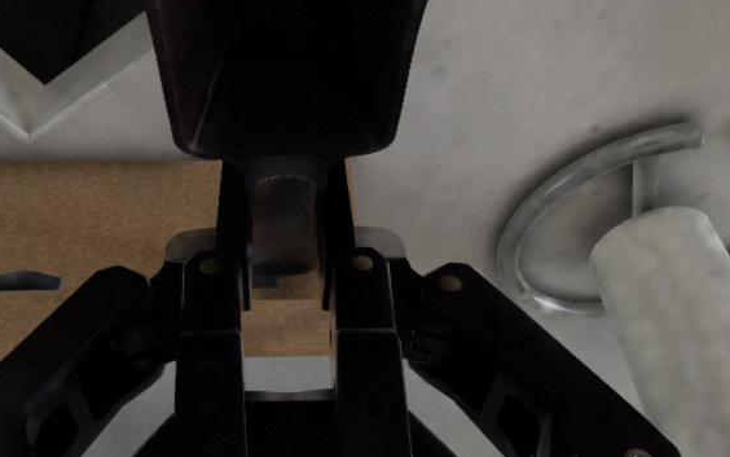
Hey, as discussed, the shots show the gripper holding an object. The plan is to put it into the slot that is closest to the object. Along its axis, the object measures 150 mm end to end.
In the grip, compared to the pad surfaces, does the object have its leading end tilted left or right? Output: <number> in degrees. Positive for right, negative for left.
0
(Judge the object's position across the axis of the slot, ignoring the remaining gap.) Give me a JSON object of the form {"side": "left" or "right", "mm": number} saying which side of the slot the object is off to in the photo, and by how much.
{"side": "right", "mm": 15.1}
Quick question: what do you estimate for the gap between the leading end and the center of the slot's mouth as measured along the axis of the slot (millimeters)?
2.2
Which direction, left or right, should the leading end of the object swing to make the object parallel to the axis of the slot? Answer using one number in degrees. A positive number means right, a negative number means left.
-1
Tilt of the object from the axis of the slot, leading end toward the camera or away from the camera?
away
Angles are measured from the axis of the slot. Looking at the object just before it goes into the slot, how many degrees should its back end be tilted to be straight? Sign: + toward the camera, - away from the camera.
-19°
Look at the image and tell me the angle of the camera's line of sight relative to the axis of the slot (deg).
37
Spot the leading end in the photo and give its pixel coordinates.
(280, 273)
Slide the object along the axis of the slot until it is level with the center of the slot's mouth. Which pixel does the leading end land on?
(280, 277)
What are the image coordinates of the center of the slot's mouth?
(238, 278)
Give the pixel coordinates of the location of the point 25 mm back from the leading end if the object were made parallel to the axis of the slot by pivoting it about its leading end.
(279, 227)
